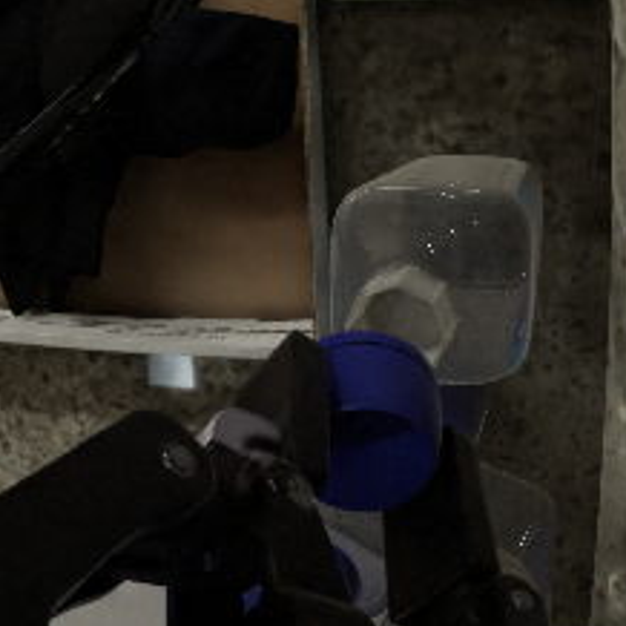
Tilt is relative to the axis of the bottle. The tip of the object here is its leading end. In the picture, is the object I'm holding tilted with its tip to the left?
Yes
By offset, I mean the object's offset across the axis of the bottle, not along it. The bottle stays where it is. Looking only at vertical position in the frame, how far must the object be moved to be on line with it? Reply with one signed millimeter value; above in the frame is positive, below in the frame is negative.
+2.1 mm
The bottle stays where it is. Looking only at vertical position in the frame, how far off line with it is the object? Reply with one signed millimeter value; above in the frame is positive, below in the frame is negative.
-2.1 mm
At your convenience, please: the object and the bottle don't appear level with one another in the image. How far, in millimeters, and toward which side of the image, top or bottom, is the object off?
Toward the bottom, 2.1 mm
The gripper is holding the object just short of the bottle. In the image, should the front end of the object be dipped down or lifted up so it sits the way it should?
down
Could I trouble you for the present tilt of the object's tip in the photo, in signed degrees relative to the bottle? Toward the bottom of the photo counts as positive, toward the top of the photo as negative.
-15.7°
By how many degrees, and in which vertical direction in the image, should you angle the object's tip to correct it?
15.7° down
